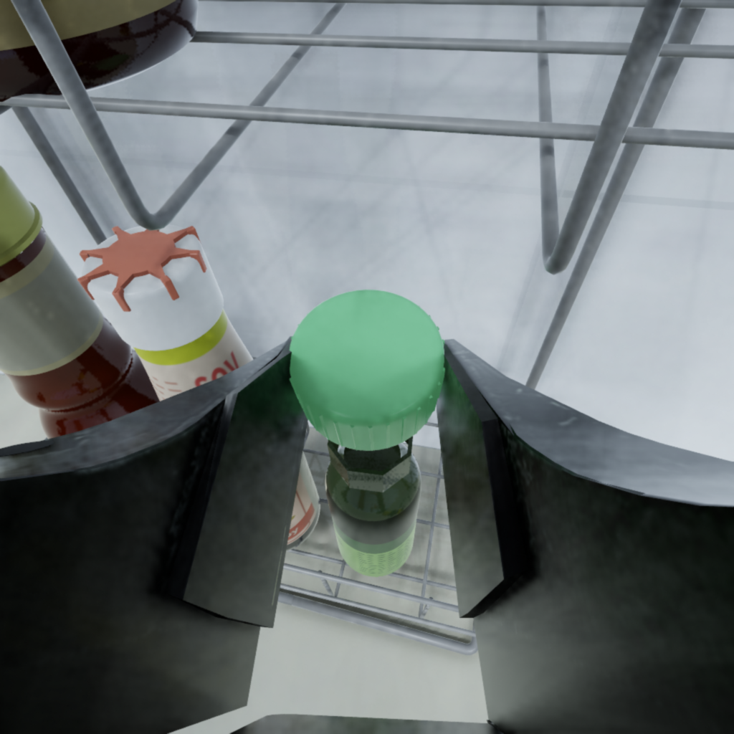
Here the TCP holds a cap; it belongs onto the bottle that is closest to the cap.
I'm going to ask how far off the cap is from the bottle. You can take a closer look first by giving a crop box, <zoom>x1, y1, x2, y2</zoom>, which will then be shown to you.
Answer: <zoom>130, 240, 480, 590</zoom>
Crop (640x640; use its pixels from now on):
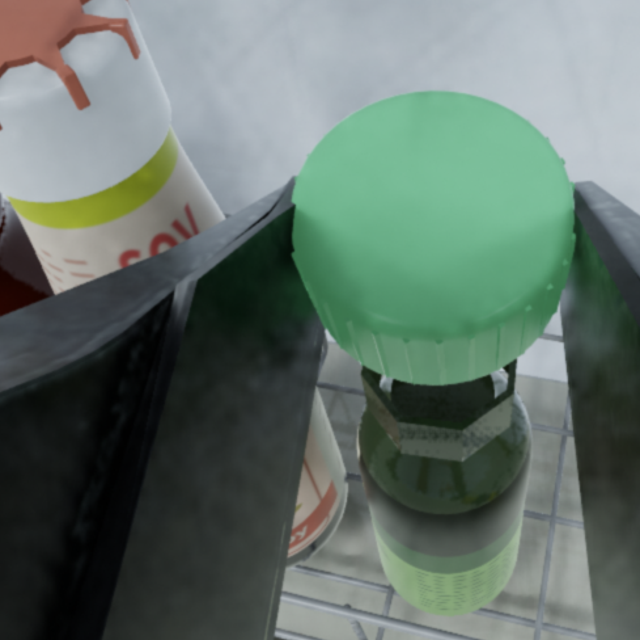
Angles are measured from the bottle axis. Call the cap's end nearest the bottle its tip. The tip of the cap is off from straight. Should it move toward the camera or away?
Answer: toward
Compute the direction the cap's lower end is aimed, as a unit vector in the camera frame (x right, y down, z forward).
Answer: [0.04, 0.48, 0.87]
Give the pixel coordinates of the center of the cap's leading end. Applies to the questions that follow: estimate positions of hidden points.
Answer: (436, 263)
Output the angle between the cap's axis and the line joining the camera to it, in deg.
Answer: 27°
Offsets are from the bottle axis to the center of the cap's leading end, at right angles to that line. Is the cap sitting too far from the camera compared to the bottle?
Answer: No
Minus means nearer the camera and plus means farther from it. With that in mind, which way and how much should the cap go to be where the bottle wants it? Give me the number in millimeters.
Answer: +8.1 mm
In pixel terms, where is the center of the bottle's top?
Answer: (442, 355)
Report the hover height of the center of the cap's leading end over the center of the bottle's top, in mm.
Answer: 41.5 mm
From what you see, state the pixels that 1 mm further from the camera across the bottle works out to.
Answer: 4.6
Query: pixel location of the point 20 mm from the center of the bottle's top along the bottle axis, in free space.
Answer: (438, 298)
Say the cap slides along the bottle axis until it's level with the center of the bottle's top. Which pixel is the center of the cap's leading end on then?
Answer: (444, 394)
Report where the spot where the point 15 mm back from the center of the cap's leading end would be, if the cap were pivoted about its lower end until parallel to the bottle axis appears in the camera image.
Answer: (432, 195)
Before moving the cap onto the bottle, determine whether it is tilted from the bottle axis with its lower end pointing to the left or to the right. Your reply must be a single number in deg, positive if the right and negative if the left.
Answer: 1
